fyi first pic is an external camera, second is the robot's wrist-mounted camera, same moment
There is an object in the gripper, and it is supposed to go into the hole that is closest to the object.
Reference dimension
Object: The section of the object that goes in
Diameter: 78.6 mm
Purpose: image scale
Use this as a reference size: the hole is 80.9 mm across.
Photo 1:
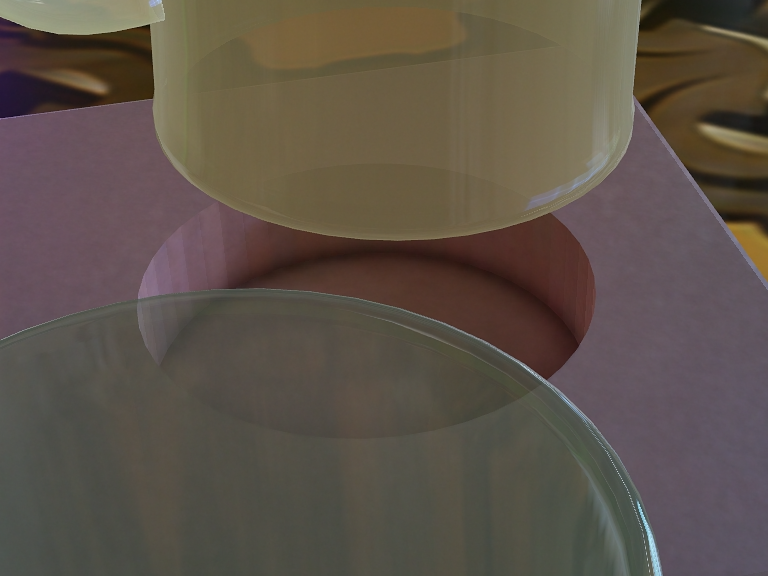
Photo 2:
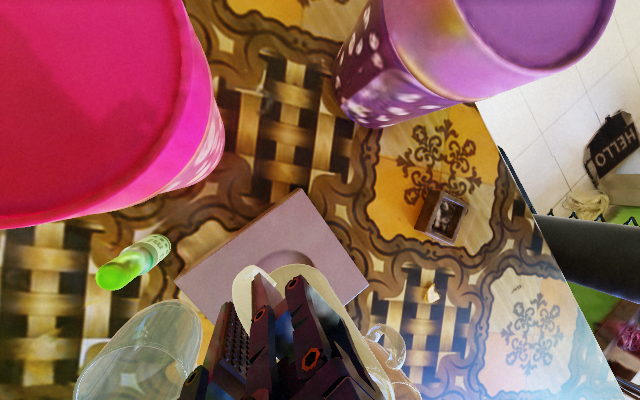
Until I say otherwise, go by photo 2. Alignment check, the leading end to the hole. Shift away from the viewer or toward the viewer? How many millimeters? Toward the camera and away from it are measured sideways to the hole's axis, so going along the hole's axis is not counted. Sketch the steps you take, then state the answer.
Photo 2: leading end at [293, 302], hole at [284, 285]
Photo 1: leading end at [393, 108], hole at [366, 283]
Let g be the gap along the axis, d the offset away from photo 2's camera, and s the offset to the right in photo 2
s ≈ 4.2 mm
In photo 2 it looks 18.3 mm out along the axis: 0.4 g + 0.92 d - 0.02 s = 18.3
In photo 1 it looks 28.9 mm out along the axis: 0.8 g - 0.1 d + 0.58 s = 28.9
Solving: g = 33.7 mm, d = 5.3 mm
So: 5.3 mm toward
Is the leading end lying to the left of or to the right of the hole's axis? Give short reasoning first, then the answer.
Leading end at [293, 302], hole at [284, 285]
Gap along the axis ≈ 33.5 mm
Pushed straight in, it lands at [288, 288]
Its miss has a component of 3.9 px to the right
Scale that way ≈ 0.92 px/mm
Offset = 3.9 / 0.92 = 4.2 mm
So: Right
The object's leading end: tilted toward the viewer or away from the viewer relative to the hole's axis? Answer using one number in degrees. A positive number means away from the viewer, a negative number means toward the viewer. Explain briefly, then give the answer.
If it were straight, the object would be seen about 28° from end-on
It's seen about 30° from end-on
Its back end leans 30 - 28 = 2° away from the viewer, so its leading end points toward the viewer
So: -2
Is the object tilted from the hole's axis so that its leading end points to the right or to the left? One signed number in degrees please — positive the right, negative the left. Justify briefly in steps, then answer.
Leading end at [293, 302]
10 mm back along its center line: [295, 307]
If it were straight, that would be at [295, 306]
The difference has a component of 0.1 px to the right
At about 1.08 px/mm, that's 0.1 / 1.08 = 0.1 mm
Its back end leans asin(0.1 / 10) = 1° that way, so its leading end points to the left
So: -1
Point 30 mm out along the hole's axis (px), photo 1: [358, 138]
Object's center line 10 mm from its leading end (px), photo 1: [394, 54]
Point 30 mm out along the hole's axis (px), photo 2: [287, 297]
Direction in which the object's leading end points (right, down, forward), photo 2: [-0.27, -0.11, 0.96]
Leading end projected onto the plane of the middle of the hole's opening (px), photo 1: [398, 271]
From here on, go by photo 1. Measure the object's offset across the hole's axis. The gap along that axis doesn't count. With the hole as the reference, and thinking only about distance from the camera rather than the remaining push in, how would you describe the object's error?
Further from the camera than the target
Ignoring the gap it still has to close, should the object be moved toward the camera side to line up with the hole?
Yes
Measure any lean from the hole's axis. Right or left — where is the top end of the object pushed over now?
It is pushed over to the right.
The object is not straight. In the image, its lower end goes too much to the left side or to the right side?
left
